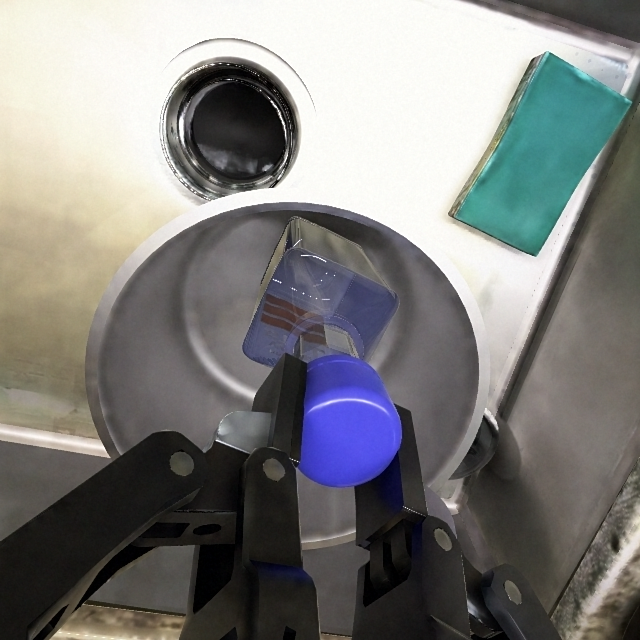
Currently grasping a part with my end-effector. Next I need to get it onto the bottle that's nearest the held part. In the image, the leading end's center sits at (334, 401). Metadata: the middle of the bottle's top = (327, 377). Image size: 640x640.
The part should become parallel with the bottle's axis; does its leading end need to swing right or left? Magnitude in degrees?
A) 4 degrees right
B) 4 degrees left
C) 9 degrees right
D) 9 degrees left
A
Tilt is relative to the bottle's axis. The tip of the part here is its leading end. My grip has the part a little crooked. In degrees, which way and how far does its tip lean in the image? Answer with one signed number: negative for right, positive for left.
4°
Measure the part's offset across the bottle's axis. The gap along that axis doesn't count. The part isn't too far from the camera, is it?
No, it isn't.
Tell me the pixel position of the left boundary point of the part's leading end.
(284, 411)
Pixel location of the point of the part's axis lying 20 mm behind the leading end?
(345, 438)
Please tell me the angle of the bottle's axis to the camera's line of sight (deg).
27 degrees
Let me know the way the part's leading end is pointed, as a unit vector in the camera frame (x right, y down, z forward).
[-0.11, -0.32, 0.94]
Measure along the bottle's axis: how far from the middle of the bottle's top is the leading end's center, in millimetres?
22.9 mm
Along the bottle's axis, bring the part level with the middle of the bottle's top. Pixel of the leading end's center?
(329, 369)
